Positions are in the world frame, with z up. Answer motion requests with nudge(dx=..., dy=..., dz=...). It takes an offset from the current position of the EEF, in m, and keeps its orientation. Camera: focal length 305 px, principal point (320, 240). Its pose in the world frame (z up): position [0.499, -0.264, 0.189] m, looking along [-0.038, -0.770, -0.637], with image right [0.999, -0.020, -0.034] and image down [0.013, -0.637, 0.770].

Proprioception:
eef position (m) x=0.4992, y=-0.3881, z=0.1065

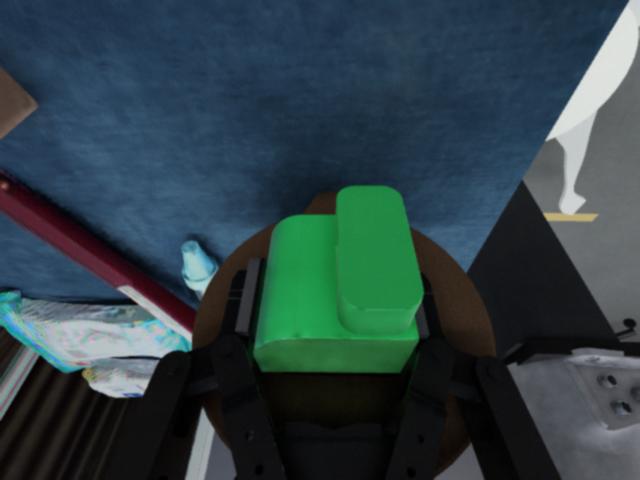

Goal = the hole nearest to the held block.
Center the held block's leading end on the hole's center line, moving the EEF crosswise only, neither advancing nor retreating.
nudge(dx=0.0055, dy=0.0000, dz=0.0001)
